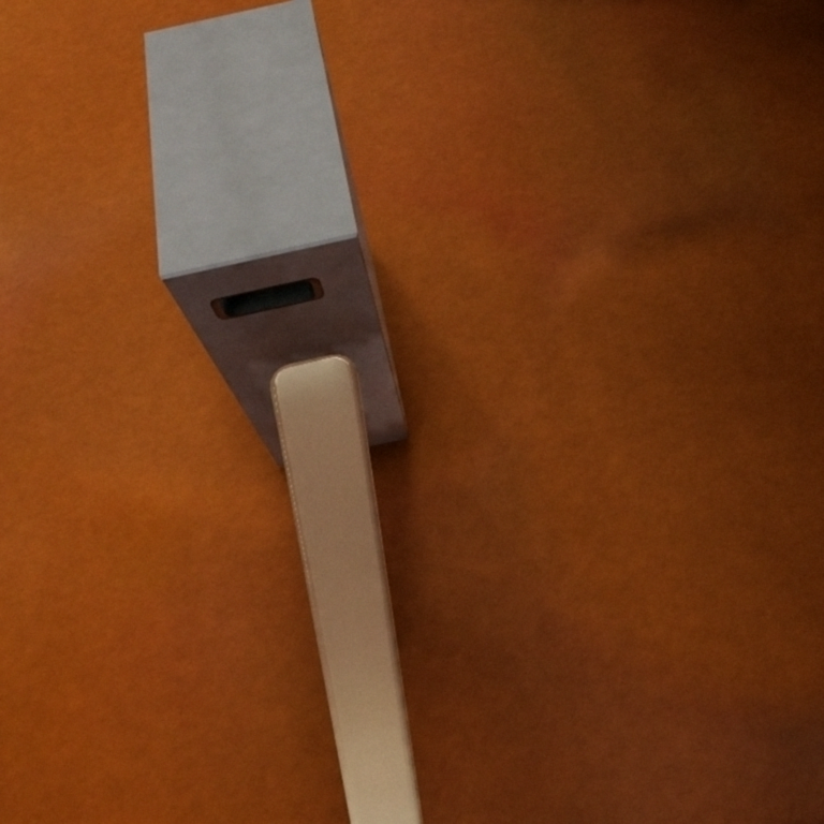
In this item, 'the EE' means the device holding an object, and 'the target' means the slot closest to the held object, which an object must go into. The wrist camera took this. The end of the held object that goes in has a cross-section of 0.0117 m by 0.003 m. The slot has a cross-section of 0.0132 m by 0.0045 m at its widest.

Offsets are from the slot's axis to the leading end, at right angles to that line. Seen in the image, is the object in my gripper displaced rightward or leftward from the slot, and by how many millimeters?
Rightward, 4.7 mm

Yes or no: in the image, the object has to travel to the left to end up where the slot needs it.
Yes

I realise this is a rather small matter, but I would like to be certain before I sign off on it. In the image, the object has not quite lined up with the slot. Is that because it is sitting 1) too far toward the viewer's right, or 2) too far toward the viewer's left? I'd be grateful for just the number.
1

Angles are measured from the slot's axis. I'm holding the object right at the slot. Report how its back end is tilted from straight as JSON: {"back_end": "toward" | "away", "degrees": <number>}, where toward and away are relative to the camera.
{"back_end": "toward", "degrees": 3}
